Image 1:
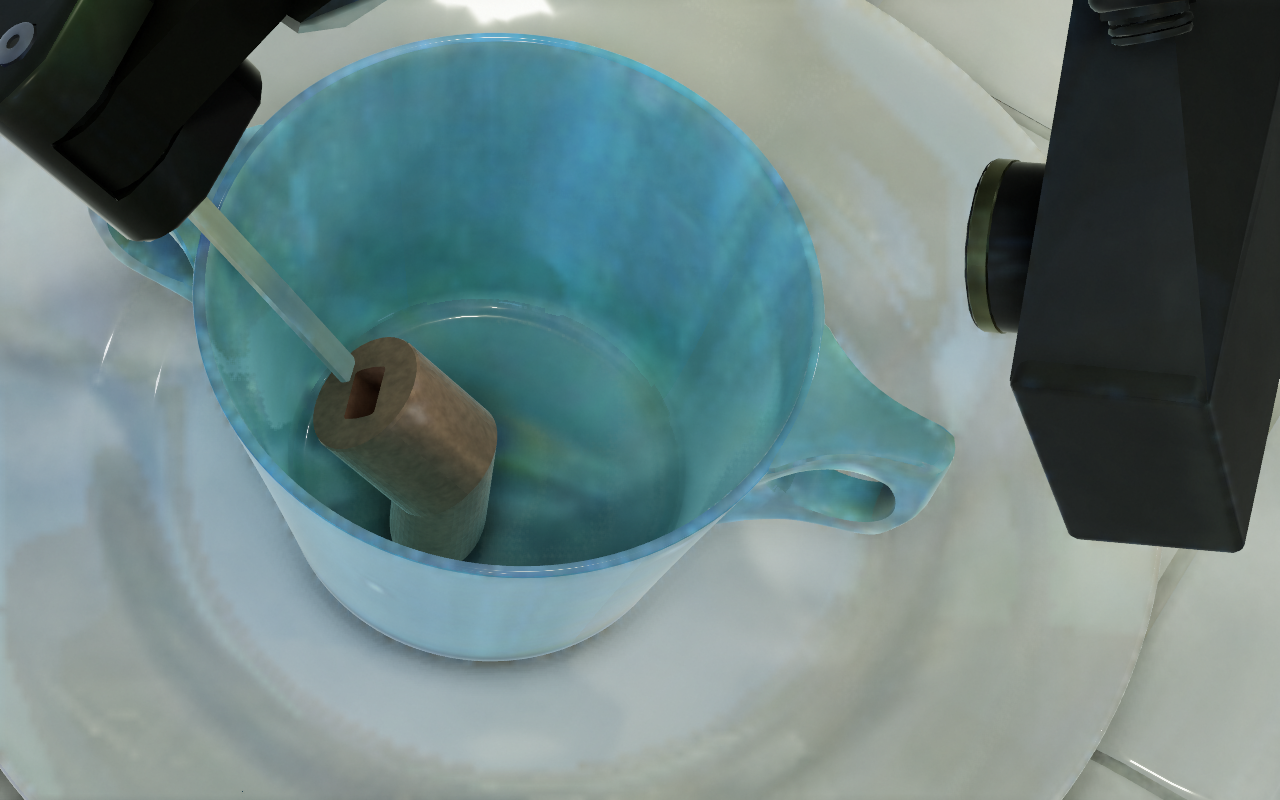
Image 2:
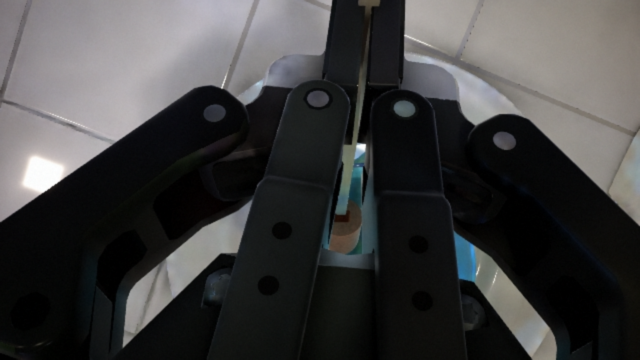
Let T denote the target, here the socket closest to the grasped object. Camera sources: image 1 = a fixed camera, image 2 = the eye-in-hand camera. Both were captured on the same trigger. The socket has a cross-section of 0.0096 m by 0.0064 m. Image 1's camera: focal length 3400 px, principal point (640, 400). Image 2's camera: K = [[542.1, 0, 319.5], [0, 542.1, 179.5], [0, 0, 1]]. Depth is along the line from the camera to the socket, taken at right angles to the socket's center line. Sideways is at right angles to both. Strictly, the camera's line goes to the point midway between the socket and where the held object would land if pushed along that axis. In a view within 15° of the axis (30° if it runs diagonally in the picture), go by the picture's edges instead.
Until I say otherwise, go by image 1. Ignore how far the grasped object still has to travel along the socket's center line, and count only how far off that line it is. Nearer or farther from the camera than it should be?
nearer
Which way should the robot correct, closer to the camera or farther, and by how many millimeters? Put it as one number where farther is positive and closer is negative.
+1.6 mm
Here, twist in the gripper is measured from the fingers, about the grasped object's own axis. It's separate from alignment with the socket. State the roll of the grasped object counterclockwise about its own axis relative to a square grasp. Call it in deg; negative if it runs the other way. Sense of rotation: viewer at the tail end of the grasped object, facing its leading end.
+3.9
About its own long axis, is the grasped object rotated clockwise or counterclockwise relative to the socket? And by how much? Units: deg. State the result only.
Clockwise, 3.0°
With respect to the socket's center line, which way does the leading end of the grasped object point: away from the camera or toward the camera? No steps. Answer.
Away
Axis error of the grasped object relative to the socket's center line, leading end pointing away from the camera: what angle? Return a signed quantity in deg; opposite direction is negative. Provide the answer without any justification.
+7.7
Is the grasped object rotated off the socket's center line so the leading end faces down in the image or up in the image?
Down
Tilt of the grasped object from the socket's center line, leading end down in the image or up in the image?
Down
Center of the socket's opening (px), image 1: (364, 392)
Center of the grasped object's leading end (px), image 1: (349, 371)
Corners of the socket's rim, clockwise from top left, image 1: (356, 371), (386, 363), (373, 414), (342, 421)
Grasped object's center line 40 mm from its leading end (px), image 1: (215, 230)
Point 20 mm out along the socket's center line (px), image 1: (285, 326)
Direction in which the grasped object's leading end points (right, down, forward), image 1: [0.44, 0.52, 0.73]
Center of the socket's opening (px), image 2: (340, 216)
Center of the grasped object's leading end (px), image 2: (340, 213)
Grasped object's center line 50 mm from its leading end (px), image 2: (346, 169)
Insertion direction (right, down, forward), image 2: [-0.03, 0.53, 0.85]
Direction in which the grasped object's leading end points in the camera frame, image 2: [-0.01, 0.39, 0.92]
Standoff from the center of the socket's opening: 6.1 mm
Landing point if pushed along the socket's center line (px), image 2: (340, 219)
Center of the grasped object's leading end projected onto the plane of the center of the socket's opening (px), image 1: (373, 391)
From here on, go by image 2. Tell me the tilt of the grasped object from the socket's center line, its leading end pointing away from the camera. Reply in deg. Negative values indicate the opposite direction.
+9.0
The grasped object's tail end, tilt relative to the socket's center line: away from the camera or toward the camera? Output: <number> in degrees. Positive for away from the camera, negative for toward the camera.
-9.0
